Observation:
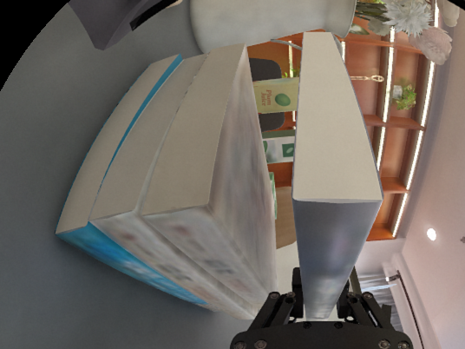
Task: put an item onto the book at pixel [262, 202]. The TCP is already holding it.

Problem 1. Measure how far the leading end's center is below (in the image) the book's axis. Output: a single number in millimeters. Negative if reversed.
2.5
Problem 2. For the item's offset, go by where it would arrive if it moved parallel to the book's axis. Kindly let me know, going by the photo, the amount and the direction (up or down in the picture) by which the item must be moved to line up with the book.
Up, 2.5 mm
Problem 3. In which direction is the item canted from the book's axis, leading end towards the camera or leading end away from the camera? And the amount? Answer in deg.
5° away
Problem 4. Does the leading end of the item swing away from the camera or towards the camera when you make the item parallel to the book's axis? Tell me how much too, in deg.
5° towards
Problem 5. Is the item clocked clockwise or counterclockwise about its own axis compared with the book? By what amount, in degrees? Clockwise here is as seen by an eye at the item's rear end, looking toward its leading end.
3° clockwise
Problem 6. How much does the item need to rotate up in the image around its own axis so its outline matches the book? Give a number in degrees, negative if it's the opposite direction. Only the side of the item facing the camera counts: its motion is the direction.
-3
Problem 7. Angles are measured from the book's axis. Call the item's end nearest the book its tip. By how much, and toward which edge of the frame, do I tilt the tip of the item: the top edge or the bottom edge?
4° toward the bottom edge
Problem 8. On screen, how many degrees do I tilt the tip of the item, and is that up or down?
4°, down
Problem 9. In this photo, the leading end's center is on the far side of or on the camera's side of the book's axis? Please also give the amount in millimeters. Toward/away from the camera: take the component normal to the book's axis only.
Unclear from this view: probably between 34.0 mm to the camera's side and 4.0 mm to the camera's side. A closer look or another angle would help.
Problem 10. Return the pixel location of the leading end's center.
(305, 201)
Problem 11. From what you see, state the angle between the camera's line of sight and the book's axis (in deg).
83
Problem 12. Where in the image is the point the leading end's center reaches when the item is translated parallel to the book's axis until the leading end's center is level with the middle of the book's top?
(260, 205)
